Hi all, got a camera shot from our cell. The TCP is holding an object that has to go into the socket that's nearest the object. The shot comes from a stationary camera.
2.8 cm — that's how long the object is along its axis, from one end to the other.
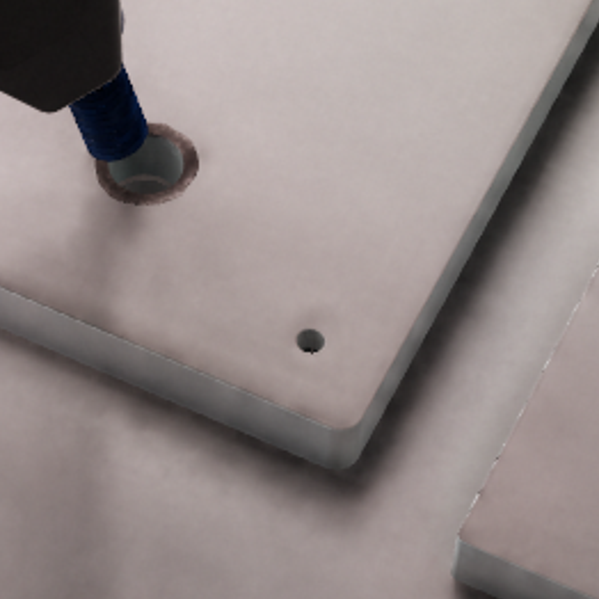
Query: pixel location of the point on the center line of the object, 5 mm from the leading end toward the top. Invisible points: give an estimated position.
(106, 111)
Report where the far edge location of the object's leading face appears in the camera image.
(118, 111)
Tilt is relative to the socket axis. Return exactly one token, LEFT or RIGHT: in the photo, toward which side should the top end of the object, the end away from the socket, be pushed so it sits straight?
RIGHT
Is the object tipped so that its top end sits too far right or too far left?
left
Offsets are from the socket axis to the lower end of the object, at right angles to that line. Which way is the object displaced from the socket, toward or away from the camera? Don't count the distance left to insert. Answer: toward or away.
toward
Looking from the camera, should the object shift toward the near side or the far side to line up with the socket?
Far side
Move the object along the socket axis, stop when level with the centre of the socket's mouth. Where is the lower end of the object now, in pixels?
(117, 168)
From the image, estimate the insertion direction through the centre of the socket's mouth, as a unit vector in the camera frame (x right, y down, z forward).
[0.04, 0.60, 0.80]
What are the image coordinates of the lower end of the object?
(117, 136)
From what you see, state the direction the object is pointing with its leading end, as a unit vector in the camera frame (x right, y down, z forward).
[0.30, 0.62, 0.72]
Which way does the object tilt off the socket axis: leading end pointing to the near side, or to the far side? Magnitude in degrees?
3° to the near side
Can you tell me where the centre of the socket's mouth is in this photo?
(146, 163)
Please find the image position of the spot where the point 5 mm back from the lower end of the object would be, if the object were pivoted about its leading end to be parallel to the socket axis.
(117, 112)
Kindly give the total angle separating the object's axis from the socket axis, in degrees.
16
